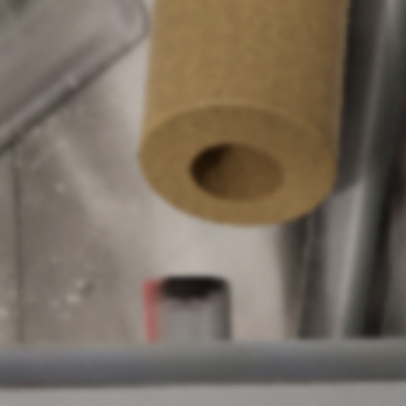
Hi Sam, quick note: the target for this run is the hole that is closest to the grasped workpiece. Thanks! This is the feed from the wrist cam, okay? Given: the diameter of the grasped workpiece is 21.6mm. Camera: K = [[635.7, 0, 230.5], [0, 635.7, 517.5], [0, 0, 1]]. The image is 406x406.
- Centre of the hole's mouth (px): x=236, y=174
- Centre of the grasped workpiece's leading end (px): x=186, y=284
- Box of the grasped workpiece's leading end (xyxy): [142, 275, 230, 291]
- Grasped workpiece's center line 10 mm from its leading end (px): x=188, y=326
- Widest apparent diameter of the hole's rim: 94 px
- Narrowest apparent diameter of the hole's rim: 57 px
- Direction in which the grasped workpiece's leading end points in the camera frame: [-0.04, -0.98, -0.18]
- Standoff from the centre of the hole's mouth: 28.1 mm
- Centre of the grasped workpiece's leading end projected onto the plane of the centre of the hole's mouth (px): x=196, y=174
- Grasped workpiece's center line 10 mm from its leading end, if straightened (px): x=183, y=324
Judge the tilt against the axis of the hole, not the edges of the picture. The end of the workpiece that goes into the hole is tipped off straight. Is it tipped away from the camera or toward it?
toward
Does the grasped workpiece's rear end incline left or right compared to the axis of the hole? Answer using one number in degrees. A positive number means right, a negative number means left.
7
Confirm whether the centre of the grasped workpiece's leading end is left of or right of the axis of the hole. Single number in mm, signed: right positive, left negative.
-10.0
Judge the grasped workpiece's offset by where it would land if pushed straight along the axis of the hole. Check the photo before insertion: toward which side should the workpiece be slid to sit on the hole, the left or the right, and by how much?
The right, 10.0 mm
